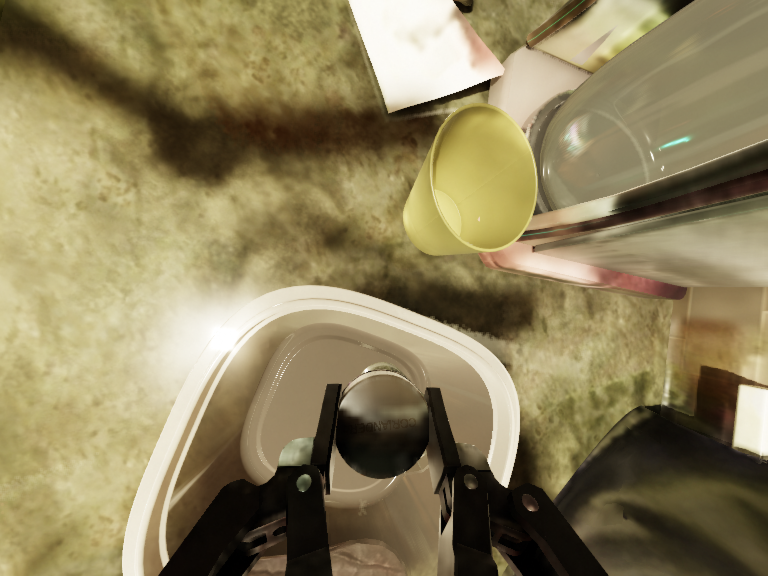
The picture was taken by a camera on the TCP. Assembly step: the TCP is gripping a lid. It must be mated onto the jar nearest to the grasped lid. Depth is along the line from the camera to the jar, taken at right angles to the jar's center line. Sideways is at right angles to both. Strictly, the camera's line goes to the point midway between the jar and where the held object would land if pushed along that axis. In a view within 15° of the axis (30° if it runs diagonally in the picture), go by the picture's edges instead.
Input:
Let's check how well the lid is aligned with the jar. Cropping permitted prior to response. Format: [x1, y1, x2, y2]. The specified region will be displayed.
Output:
[200, 240, 460, 500]
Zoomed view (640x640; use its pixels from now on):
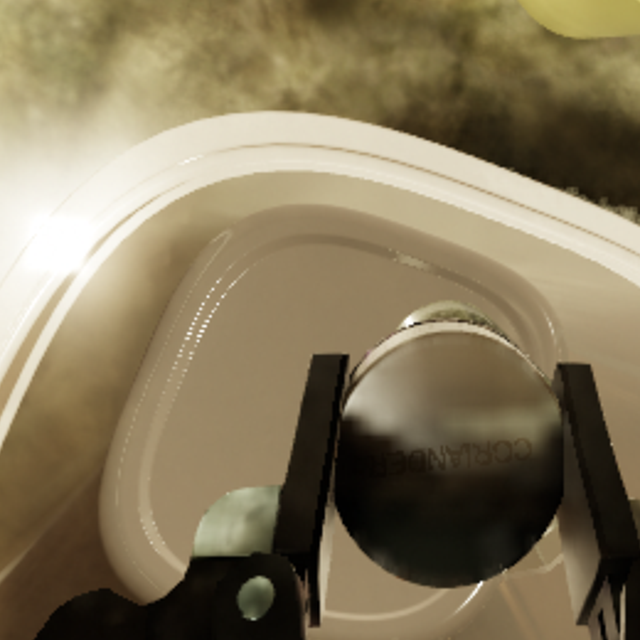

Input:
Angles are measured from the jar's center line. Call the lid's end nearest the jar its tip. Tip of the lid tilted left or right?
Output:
Right

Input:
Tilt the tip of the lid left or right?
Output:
Left

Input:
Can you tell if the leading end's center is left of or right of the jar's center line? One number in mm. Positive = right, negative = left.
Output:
-8.6

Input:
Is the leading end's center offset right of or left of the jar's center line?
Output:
Left

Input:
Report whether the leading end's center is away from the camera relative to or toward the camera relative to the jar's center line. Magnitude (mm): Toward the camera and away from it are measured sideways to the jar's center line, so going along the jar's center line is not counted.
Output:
Toward, 25.0 mm

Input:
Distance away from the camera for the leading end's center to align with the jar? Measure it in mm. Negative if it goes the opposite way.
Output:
25.0

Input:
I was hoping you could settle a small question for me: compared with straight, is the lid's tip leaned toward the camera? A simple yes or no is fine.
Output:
No

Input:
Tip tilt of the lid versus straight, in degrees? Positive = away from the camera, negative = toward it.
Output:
+12°
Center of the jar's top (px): (523, 491)
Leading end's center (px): (444, 433)
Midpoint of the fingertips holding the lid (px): (445, 384)
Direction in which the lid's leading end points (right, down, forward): [-0.08, 0.17, 0.98]
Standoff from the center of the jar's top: 7.6 mm
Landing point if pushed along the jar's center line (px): (437, 416)
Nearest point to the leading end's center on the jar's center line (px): (535, 511)
